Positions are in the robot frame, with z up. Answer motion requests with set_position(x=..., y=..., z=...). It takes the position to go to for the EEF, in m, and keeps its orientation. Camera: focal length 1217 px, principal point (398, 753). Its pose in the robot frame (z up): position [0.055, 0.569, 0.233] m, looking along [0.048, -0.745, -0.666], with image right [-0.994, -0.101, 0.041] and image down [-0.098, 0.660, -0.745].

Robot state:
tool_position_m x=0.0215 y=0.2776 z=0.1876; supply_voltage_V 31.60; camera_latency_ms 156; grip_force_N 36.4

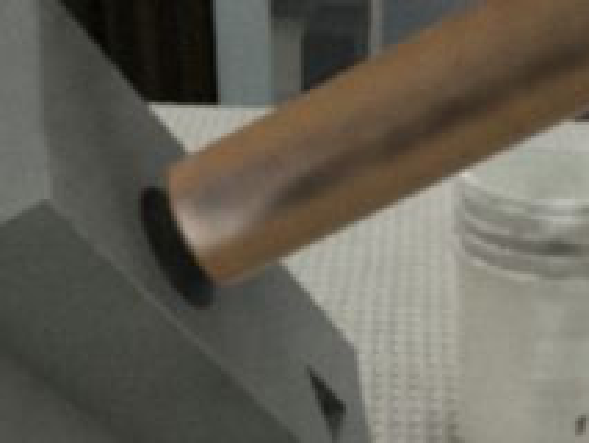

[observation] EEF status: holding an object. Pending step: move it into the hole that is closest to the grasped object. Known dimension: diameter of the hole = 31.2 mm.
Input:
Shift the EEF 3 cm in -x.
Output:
set_position(x=-0.0085, y=0.2776, z=0.1876)
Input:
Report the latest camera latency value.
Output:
156 ms
